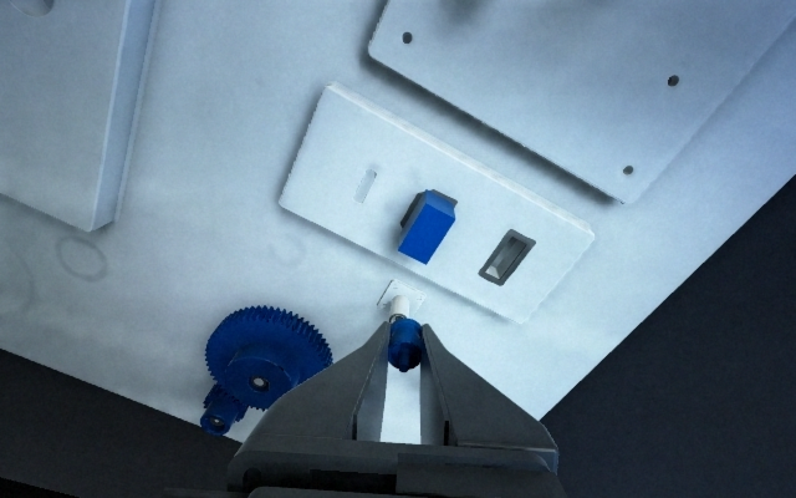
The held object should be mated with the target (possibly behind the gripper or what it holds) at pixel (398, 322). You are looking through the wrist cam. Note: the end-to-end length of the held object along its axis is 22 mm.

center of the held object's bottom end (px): [405, 332]
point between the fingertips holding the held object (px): [407, 337]
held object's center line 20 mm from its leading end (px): [403, 365]
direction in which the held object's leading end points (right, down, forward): [0.06, -0.38, 0.92]
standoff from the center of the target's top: 8 mm
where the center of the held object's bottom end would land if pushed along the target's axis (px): [406, 321]
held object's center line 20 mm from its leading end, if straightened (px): [403, 367]
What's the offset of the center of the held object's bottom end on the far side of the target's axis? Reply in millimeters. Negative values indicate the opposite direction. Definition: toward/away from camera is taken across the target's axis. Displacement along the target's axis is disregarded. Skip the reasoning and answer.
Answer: -1
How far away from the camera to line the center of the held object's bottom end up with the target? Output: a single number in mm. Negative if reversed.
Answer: +1
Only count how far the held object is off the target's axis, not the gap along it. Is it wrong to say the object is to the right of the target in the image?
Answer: No
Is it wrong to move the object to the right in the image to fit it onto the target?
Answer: Yes
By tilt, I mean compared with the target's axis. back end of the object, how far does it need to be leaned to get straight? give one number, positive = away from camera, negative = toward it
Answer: +4°
